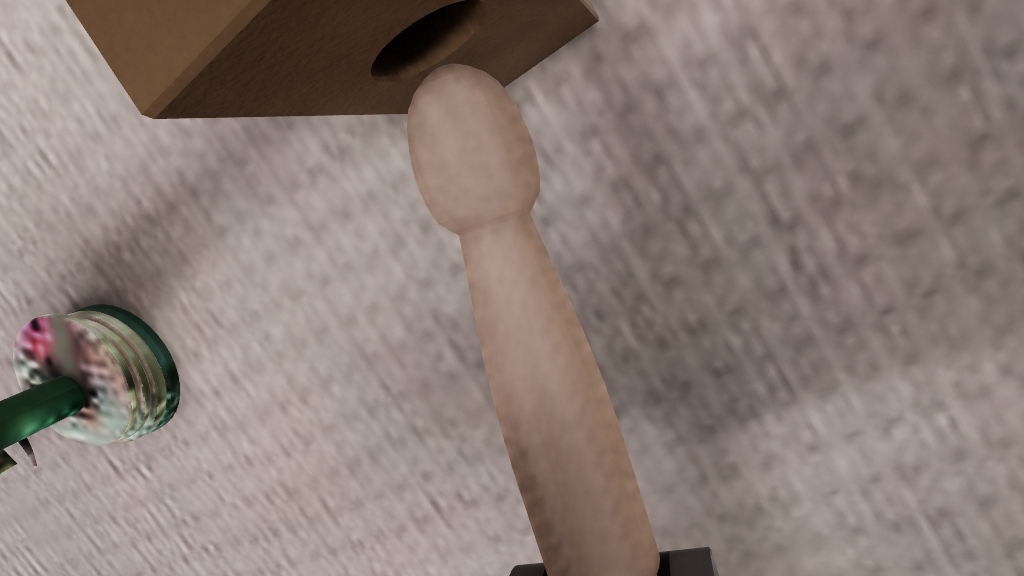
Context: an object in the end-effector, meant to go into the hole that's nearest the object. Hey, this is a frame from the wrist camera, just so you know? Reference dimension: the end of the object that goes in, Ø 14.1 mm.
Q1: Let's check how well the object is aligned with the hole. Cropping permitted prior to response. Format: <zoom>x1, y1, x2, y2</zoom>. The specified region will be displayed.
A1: <zoom>220, 0, 770, 550</zoom>
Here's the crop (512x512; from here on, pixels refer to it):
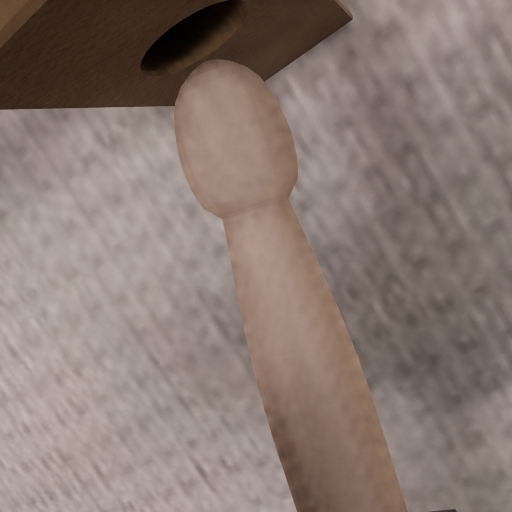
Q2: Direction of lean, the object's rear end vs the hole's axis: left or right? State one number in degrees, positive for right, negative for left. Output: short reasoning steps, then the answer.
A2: Leading end at (209, 64)
50 mm back along its center line: (327, 434)
If it were straight, that would be at (402, 403)
The difference has a component of 79.6 px left
At about 7.39 px/mm, that's 79.6 / 7.39 = 10.8 mm
Its rear end leans asin(10.8 / 50) = 12° that way, so its leading end points right
So: -12
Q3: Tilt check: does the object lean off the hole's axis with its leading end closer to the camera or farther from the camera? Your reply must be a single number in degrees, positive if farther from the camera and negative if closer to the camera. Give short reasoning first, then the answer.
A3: If it were straight, the object would be seen about 75° from end-on
It's seen about 75° from end-on
Its rear end leans 75 - 75 = 0°
So: 0
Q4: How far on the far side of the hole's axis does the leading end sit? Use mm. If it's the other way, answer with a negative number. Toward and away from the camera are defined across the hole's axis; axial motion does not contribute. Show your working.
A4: Leading end at (209, 64), hole at (195, 40)
Gap along the axis ≈ 3.7 mm
Pushed straight in, it lands at (193, 36)
Its miss has a component of 5.0 px closer to the camera
Scale that way ≈ 2.89 px/mm
Offset = 5.0 / 2.89 = 1.7 mm
So: -1.7
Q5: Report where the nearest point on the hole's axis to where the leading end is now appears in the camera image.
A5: (210, 68)
